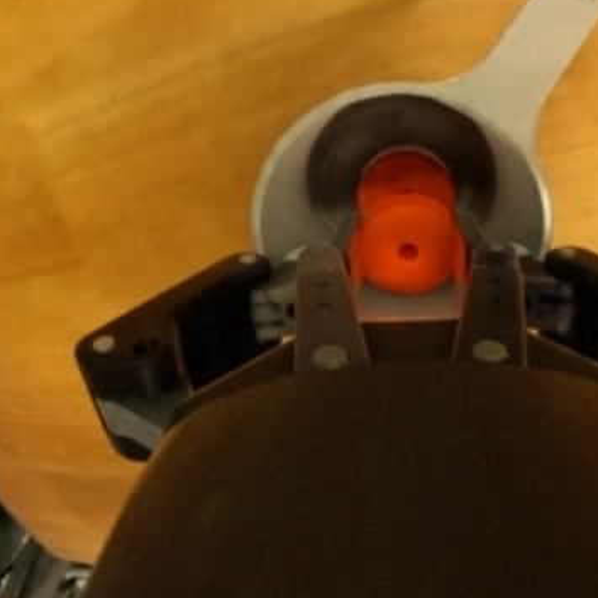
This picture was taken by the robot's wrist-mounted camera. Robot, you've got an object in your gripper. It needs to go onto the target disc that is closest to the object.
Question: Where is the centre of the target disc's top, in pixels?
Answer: x=406, y=199
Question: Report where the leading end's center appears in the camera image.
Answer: x=407, y=238
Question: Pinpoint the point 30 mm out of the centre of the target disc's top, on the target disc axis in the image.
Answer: x=407, y=231
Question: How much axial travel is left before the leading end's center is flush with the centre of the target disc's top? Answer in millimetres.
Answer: 8 mm
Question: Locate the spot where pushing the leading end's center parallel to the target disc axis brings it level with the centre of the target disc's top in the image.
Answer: x=406, y=230
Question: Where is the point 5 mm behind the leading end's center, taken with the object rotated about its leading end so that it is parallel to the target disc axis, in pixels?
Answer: x=407, y=243
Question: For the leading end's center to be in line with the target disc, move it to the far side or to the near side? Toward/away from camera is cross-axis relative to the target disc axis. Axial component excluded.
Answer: Near side
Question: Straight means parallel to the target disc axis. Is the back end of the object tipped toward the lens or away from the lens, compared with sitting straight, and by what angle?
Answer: Away from the lens, 7°
